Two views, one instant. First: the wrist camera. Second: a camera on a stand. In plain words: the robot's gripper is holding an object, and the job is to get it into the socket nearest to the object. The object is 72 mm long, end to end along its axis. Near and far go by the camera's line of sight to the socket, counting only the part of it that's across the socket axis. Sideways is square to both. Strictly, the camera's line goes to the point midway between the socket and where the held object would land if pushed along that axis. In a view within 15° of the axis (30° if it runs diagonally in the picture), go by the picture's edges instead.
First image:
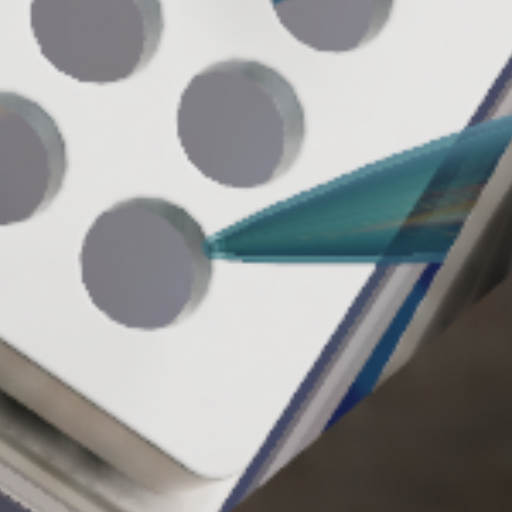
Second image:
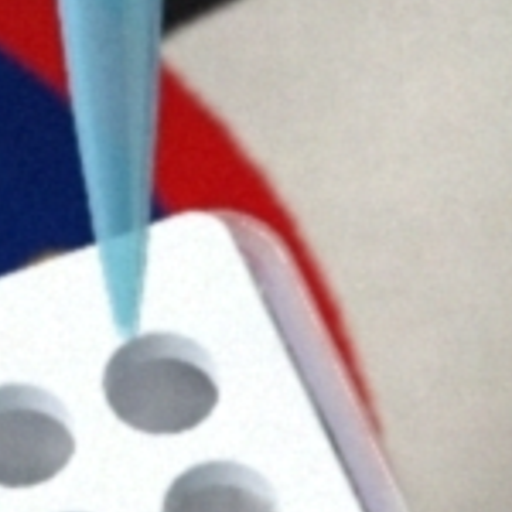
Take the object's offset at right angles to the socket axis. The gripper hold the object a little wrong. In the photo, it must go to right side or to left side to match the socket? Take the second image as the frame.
Right side

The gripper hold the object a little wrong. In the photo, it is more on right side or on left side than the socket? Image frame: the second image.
Left side

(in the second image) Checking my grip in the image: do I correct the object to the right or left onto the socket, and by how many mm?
Right, 2.4 mm

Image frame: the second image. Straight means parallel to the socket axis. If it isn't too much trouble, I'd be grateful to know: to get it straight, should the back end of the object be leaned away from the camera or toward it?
Toward

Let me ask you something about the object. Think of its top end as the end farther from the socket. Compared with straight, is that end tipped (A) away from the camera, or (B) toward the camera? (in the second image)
A

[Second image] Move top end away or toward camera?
toward

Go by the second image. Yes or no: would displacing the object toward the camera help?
Yes

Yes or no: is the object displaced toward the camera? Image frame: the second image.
No
